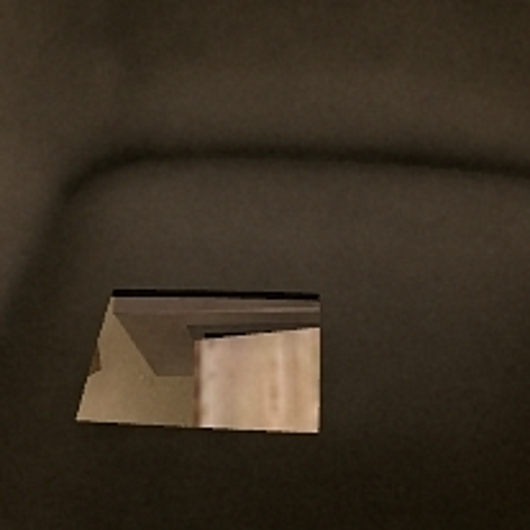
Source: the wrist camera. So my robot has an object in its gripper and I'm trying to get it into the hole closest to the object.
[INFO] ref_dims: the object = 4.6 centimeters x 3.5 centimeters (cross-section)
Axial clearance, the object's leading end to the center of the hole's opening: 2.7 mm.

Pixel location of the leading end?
(293, 353)
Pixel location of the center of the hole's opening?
(281, 347)
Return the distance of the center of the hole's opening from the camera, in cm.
16.3 cm
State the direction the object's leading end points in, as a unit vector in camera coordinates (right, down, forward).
[-0.01, -0.96, 0.28]
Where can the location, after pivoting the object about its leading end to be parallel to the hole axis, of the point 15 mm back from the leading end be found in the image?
(294, 405)
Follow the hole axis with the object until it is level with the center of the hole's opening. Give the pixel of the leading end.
(292, 344)
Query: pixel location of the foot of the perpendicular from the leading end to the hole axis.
(281, 357)
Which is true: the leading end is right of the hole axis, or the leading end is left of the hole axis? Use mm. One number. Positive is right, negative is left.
3.4
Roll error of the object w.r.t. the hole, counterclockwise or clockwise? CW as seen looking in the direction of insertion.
counterclockwise
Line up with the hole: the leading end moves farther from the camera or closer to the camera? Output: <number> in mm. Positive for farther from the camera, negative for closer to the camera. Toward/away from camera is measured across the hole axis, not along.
3.0
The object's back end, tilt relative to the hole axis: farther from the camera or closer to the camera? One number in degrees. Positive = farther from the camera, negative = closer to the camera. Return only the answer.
-0.2
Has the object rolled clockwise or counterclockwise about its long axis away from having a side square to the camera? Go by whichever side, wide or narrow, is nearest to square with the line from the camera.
counterclockwise
